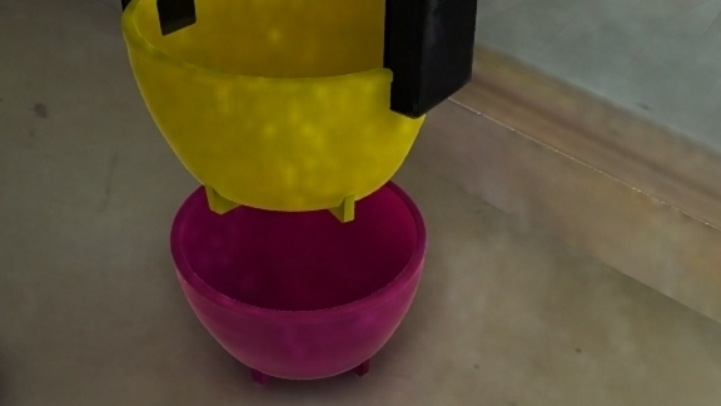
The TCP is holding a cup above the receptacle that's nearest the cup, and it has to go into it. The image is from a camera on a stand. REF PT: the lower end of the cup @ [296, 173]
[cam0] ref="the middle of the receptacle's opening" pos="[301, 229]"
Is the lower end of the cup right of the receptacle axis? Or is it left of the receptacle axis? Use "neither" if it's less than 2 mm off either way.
neither
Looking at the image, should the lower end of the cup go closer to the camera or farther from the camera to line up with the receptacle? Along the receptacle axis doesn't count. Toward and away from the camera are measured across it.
farther
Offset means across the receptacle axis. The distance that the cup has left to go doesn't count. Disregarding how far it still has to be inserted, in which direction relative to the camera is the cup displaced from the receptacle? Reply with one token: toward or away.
toward
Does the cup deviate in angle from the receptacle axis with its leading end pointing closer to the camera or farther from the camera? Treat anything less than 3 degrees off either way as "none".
closer
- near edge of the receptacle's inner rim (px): [307, 310]
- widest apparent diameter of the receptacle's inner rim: 237 px
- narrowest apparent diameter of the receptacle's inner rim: 150 px
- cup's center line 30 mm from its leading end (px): [288, 38]
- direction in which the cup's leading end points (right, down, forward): [-0.12, 0.78, 0.61]
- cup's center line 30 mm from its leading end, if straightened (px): [289, 47]
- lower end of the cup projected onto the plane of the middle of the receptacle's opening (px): [301, 253]
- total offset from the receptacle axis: 8.6 mm
